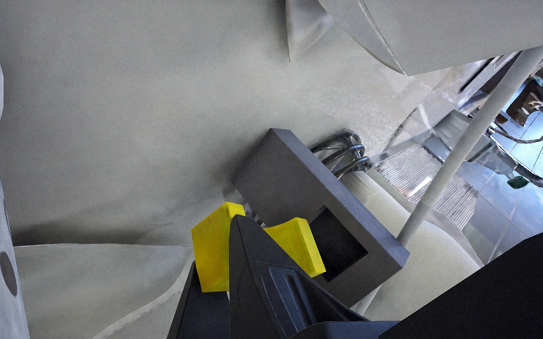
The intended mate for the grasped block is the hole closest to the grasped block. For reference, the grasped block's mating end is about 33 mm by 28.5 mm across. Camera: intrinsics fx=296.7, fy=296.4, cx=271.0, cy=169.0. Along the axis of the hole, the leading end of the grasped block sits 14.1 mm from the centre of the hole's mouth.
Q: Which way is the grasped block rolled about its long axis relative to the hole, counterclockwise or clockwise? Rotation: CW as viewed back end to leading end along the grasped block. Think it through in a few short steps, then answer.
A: Across its leading end, its midline runs from [289, 229] to [307, 281]
Matched to the hole, that would run from [285, 231] to [310, 278]
So it's rolled about 11° clockwise
Answer: Clockwise
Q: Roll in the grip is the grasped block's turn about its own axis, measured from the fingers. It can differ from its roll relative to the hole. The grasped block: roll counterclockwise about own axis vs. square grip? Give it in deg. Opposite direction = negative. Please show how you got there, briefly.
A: Across its leading end, its midline runs from [289, 229] to [307, 281]
Square in the fingers, that would run from [285, 231] to [310, 278]
So it's rolled about 10° clockwise
Answer: -10
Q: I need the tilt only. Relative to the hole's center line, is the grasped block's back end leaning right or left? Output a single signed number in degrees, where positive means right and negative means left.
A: -12
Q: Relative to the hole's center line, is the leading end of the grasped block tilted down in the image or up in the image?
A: Down
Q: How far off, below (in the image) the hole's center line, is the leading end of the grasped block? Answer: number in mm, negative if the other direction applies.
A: 4.2
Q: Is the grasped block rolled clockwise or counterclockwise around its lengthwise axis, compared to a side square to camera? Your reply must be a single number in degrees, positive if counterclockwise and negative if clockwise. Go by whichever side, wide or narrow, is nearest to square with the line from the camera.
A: 28
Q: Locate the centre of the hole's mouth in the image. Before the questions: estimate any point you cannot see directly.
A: [326, 244]
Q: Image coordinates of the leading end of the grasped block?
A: [297, 254]
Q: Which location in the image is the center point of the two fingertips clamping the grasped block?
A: [221, 238]
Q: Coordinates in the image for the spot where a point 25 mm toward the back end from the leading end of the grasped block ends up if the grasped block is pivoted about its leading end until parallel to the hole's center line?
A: [275, 268]
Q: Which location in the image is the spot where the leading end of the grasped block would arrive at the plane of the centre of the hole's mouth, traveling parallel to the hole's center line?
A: [308, 247]
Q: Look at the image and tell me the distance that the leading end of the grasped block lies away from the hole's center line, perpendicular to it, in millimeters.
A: 13.1
